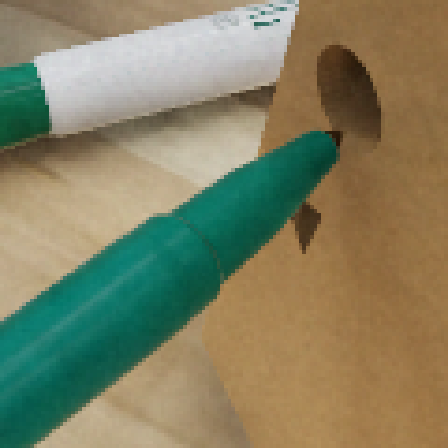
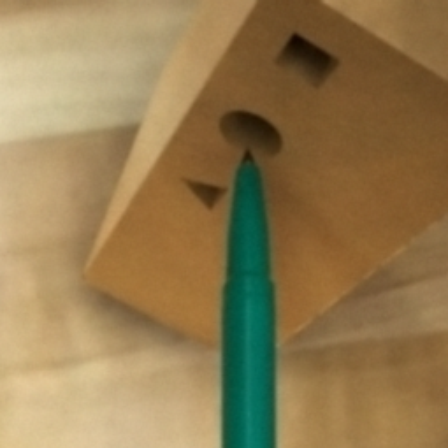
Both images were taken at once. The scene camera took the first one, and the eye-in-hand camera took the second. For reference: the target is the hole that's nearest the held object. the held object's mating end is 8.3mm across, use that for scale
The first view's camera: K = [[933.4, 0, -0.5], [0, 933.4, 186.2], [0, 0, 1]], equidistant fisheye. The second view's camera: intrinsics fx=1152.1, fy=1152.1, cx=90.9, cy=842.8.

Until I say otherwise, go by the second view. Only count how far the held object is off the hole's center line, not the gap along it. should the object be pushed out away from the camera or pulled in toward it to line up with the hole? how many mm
pulled in toward the camera, 3.3 mm
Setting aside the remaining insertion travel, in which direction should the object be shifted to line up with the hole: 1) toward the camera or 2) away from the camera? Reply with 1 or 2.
1
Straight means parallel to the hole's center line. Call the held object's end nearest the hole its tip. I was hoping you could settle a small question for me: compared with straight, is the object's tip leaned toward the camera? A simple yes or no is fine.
No
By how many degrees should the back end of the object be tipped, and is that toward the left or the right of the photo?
21°, toward the left.
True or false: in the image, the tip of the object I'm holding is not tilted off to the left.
False
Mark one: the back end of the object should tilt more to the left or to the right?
left
